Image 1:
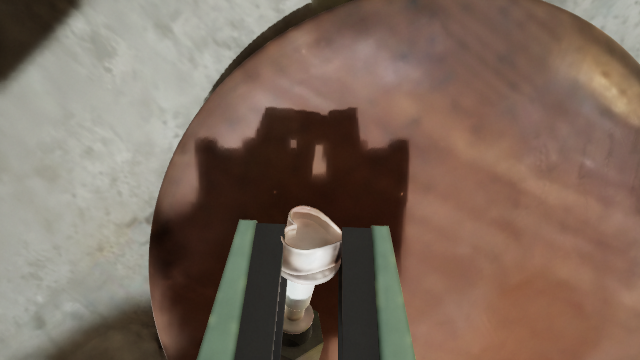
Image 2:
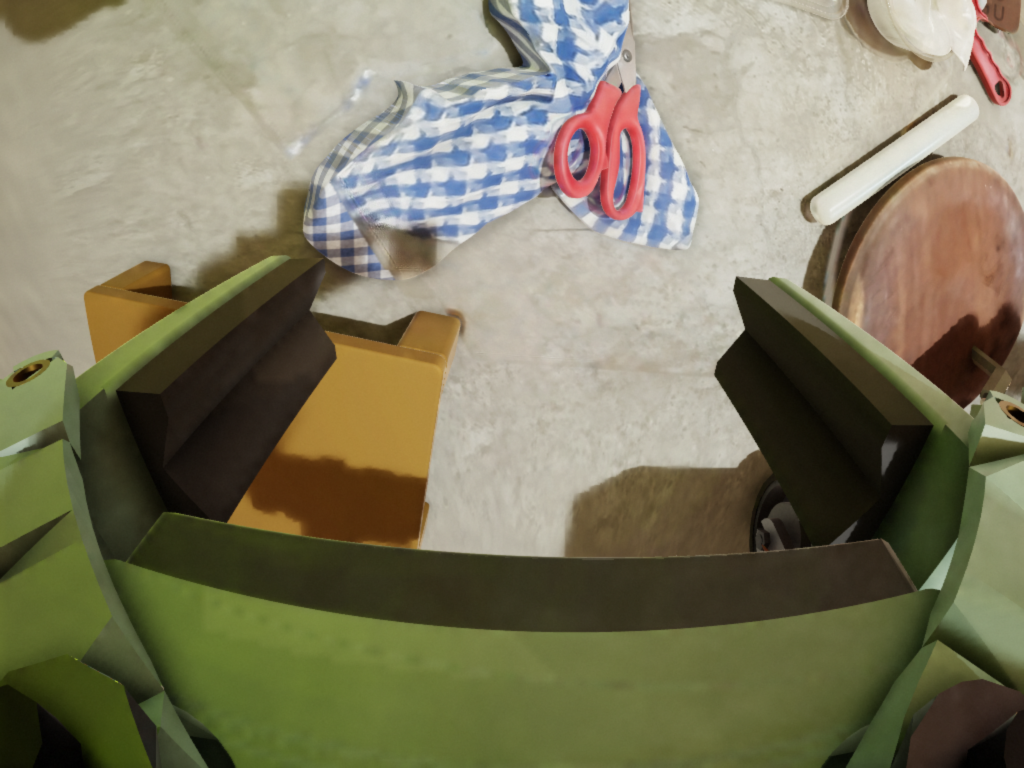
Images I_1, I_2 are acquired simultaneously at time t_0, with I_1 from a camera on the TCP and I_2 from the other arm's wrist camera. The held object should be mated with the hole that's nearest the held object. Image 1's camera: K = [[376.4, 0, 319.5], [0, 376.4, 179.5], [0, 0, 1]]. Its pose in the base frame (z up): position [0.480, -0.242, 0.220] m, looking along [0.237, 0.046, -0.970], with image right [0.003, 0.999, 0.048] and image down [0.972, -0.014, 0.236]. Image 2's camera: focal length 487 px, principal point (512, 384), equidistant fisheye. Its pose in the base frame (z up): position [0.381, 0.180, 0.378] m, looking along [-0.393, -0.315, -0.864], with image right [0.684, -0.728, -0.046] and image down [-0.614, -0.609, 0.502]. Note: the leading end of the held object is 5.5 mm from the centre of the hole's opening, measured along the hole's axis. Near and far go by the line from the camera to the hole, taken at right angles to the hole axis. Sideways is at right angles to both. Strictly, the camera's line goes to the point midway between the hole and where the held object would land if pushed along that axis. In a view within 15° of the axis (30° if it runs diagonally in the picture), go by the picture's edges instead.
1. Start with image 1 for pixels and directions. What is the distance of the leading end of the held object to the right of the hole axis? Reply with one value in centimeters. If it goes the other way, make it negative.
0.01
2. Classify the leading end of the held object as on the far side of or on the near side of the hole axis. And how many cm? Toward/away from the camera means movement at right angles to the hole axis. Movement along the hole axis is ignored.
far side, 0.01 cm
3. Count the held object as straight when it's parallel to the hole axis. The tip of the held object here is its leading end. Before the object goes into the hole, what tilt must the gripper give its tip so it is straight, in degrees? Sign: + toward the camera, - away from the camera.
+7°
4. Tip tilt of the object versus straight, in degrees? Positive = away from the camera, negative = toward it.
+7°
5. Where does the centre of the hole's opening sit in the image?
(290, 326)
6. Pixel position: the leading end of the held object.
(292, 316)
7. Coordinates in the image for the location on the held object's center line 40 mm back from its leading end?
(310, 234)
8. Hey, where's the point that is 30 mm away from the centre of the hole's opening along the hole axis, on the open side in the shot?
(303, 262)
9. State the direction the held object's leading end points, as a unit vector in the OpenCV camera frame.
[-0.16, 0.77, 0.62]
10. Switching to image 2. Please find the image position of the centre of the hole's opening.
(988, 399)
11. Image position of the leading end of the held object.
(986, 402)
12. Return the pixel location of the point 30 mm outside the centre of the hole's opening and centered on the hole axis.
(974, 420)
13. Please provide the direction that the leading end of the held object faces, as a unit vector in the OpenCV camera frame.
[0.74, -0.67, 0.06]
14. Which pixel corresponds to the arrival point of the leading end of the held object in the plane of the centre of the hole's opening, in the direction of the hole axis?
(988, 398)
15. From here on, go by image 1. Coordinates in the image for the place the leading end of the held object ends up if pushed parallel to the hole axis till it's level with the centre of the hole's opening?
(290, 326)
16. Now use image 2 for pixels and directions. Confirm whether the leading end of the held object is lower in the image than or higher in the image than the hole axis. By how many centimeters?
higher, 0.01 cm
